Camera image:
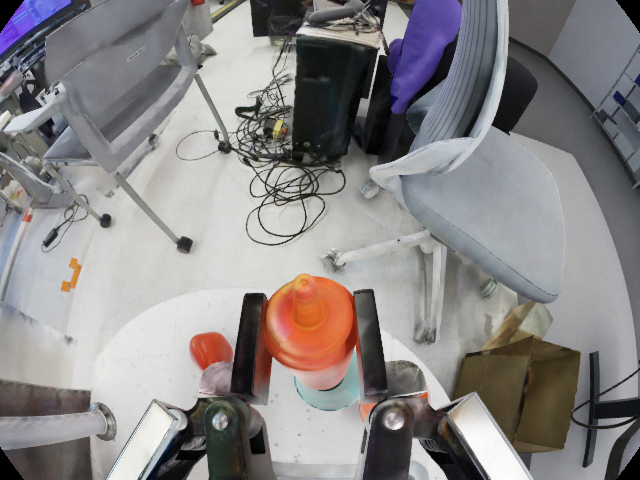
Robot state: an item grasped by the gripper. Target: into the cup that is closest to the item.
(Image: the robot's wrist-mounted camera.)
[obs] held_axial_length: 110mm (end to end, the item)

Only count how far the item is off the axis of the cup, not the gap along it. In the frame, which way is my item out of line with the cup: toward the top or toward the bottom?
top
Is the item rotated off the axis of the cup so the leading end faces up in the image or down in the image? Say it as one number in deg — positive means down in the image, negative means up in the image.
7
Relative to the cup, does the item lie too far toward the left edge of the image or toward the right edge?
It lies too far toward the left edge.
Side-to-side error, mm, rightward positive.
-7.2 mm
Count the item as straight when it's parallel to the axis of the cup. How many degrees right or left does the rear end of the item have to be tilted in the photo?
4° right.
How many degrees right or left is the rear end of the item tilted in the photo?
4° left.
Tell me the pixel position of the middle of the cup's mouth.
(331, 376)
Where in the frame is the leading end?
(320, 364)
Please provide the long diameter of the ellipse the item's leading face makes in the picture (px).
53 px
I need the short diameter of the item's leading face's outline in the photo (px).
51 px
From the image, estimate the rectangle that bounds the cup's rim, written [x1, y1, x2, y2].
[295, 343, 365, 409]
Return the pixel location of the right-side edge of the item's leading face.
(347, 363)
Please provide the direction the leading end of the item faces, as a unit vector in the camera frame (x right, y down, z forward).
[0.02, 0.55, 0.84]
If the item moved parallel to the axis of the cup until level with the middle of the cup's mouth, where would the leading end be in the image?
(320, 364)
